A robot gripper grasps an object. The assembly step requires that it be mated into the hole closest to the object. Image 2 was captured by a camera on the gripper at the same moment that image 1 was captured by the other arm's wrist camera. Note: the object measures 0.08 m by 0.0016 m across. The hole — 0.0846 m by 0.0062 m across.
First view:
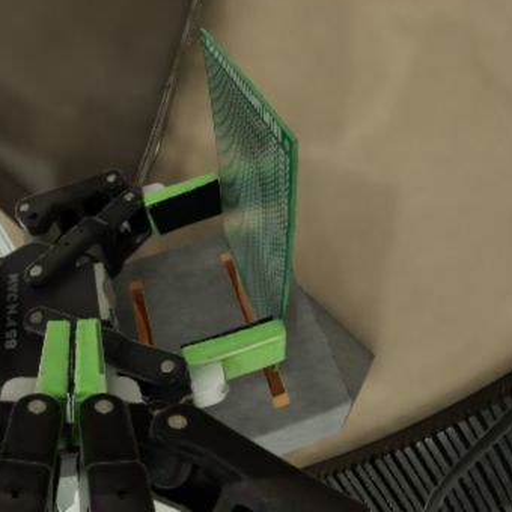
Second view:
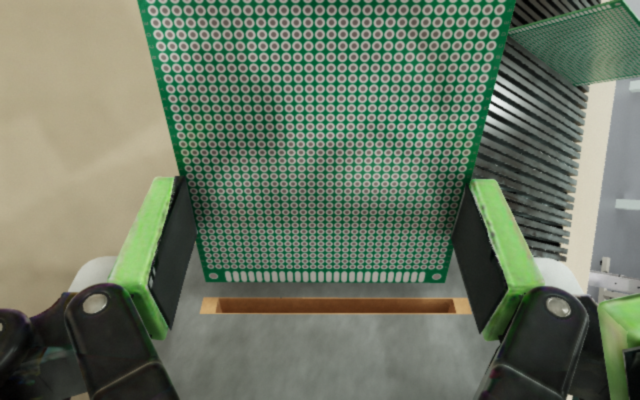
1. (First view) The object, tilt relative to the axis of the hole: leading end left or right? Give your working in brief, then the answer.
Leading end at [249, 300]
50 mm back along its center line: [249, 228]
If it were straight, that would be at [241, 231]
The difference has a component of 8.0 px right
At about 2.47 px/mm, that's 8.0 / 2.47 = 3.2 mm
Its rear end leans asin(3.2 / 50) = 4° that way, so its leading end points left
Answer: Left
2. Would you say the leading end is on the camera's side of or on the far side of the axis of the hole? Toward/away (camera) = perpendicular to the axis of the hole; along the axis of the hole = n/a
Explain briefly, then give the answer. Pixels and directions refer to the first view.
The first view: leading end at [249, 300], hole at [252, 321]
The second view: leading end at [325, 280], hole at [335, 305]
Let g be the gap along the axis, d the offset away from the first view's camera, and s the offset to the right in the first view
s ≈ -0.6 mm
In the first view it looks 10.4 mm out along the axis: 0.51 g + 0.86 d = 10.4
In the second view it looks -3.9 mm across the axis (right is positive): -0.98 d + 0.17 s = -3.9
Solving: g = 13.9 mm, d = 3.9 mm
Answer: Far side
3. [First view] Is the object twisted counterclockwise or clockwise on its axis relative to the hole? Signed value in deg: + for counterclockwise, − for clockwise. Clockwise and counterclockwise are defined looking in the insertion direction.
0
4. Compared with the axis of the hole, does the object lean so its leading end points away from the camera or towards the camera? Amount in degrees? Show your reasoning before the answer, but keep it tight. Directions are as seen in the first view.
If it were straight, the object would be seen about 33° from end-on
It's seen about 35° from end-on
Its rear end leans 35 - 33 = 2° away from the camera, so its leading end points towards the camera
Answer: Towards, 2 deg
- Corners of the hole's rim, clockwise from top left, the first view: [223, 261], [233, 258], [285, 393], [272, 397]
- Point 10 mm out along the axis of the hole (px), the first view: [251, 310]
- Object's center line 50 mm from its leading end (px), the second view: [325, 154]
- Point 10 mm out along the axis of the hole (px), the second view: [336, 288]
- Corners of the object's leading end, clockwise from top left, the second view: [206, 278], [443, 279], [444, 283], [205, 282]
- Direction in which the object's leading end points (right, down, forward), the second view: [0.00, 0.79, 0.62]
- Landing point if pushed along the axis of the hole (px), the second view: [324, 304]
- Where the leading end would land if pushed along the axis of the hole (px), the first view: [251, 315]
